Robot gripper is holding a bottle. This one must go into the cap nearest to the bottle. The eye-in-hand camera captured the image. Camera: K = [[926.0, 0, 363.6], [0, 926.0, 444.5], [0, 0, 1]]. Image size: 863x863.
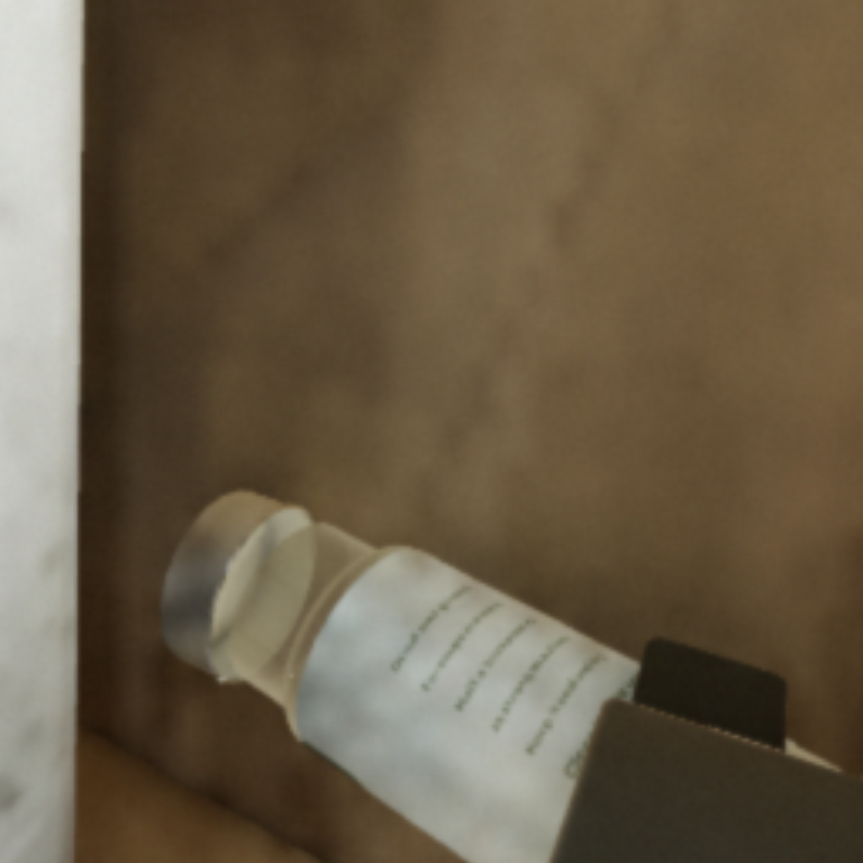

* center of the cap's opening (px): (265, 594)
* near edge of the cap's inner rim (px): (224, 576)
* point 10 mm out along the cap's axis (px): (304, 610)
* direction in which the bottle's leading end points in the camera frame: [-0.77, -0.35, 0.53]
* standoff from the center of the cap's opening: 9 mm
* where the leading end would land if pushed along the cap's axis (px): (256, 587)
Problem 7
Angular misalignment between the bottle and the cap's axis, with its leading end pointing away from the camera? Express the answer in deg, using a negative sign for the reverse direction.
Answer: 7
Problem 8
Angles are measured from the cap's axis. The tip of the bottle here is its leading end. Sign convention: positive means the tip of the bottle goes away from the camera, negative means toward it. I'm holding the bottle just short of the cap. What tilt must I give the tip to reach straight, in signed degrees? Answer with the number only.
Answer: -7
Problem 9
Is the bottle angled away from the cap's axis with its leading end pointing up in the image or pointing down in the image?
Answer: up
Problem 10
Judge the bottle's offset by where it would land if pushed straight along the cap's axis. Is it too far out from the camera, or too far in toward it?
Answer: Too far in toward the camera, 5 mm.
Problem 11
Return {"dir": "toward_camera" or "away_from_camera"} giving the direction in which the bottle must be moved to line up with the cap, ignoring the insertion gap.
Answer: {"dir": "away_from_camera"}
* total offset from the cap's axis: 5 mm
